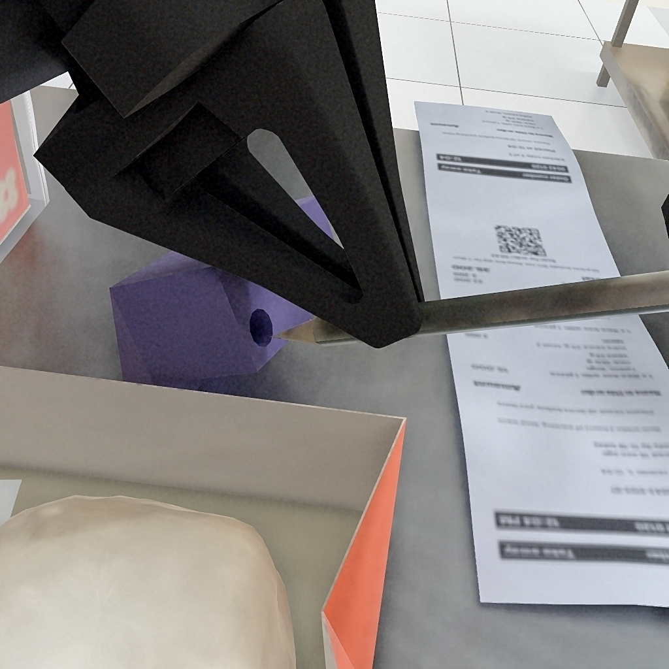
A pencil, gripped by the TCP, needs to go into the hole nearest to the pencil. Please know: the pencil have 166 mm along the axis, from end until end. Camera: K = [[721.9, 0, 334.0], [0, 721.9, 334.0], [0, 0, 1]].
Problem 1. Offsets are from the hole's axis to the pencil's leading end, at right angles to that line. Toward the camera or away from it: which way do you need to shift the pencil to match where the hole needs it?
Toward
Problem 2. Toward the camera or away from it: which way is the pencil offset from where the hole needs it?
Away
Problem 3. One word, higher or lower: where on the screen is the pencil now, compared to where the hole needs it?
lower
